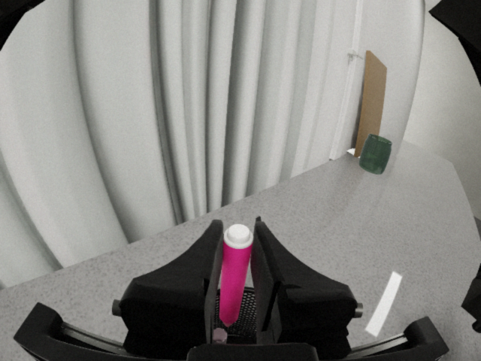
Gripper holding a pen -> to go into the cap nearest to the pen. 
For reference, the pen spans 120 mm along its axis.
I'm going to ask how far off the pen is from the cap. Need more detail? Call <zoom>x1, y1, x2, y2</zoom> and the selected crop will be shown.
<zoom>160, 261, 260, 361</zoom>
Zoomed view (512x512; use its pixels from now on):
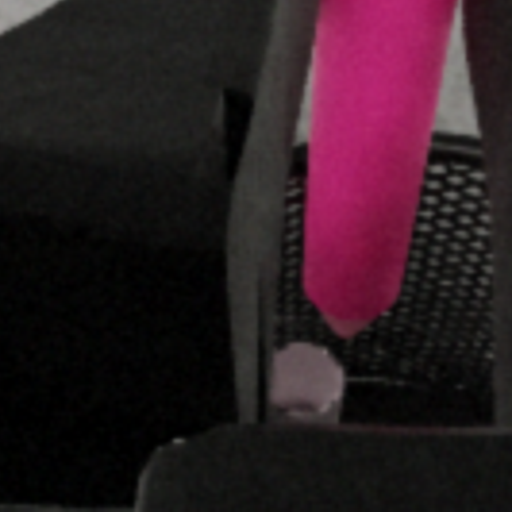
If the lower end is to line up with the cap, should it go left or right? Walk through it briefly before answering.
Lower end at [345, 331], cap at [301, 379]
Gap along the axis ≈ 17.6 mm
Pushed straight in, it lands at [340, 365]
Its miss has a component of 37.0 px right
Scale that way ≈ 5.4 px/mm
Offset = 37.0 / 5.4 = 6.9 mm
Answer: left
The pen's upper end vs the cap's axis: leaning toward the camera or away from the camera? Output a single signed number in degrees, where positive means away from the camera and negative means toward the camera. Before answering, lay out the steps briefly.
If it were straight, the pen would be seen about 23° from end-on
It's seen about 23° from end-on
Its upper end leans 23 - 23 = 0°
Answer: 0
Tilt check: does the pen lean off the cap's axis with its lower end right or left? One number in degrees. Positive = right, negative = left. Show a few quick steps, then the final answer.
Lower end at [345, 331]
50 mm back along its center line: [362, 199]
If it were straight, that would be at [366, 198]
The difference has a component of 4.1 px left
At about 7.12 px/mm, that's 4.1 / 7.12 = 0.6 mm
Its upper end leans asin(0.6 / 50) = 1° that way, so its lower end points right
Answer: 1
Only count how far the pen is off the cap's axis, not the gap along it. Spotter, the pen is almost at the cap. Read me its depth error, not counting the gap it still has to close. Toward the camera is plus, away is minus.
-3.9 mm
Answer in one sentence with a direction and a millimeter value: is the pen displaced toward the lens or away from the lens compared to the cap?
It is displaced 3.9 mm away from the lens.
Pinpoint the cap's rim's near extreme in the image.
[296, 412]
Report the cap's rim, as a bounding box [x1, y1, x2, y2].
[262, 346, 340, 412]
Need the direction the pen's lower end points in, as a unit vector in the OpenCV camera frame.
[-0.09, 0.87, 0.48]
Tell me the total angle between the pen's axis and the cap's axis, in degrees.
1°
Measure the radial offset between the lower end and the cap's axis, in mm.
7.9 mm
